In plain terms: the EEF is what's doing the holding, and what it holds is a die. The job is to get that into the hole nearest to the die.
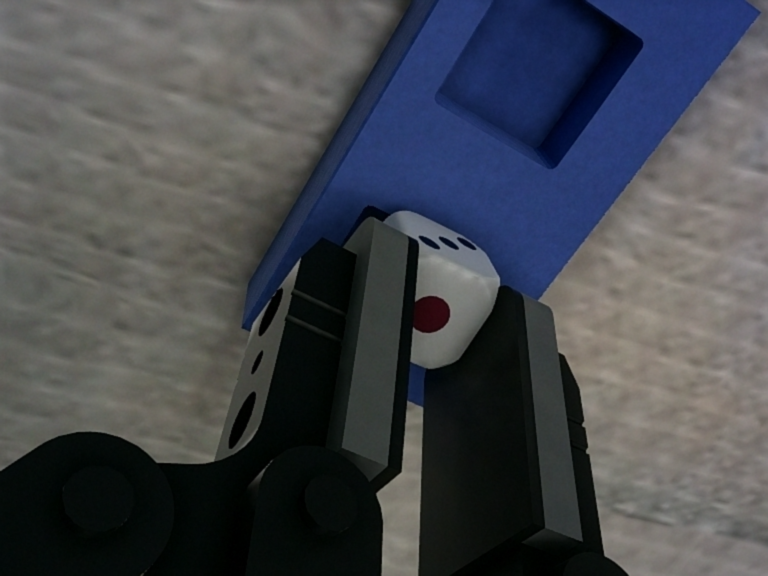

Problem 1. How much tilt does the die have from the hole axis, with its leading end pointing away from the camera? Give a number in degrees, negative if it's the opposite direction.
3

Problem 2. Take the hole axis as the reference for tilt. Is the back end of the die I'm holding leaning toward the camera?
Yes.

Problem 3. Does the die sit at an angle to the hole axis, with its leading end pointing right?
No

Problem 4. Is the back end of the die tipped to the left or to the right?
right

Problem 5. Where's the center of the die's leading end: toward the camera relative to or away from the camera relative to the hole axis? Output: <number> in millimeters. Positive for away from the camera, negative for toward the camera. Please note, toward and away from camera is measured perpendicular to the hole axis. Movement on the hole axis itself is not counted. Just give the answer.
-4

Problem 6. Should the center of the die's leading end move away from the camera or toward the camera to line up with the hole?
Away

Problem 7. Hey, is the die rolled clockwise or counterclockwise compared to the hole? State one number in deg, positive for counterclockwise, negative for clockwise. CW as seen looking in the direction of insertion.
2

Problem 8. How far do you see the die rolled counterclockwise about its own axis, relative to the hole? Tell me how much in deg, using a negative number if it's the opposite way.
2

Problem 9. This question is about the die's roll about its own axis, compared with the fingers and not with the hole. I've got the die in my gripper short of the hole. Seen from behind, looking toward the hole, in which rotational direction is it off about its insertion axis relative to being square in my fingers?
Counter-clockwise
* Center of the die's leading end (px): (413, 266)
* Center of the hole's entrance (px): (391, 288)
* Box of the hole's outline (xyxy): [298, 202, 486, 365]
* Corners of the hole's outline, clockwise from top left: (367, 202), (486, 264), (413, 365), (298, 312)
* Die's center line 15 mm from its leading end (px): (428, 311)
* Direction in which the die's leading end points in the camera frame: [-0.10, -0.44, 0.89]
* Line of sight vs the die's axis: 26 deg
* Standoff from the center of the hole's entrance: 1 mm
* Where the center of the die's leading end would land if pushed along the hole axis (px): (412, 262)
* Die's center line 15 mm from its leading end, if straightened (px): (425, 316)
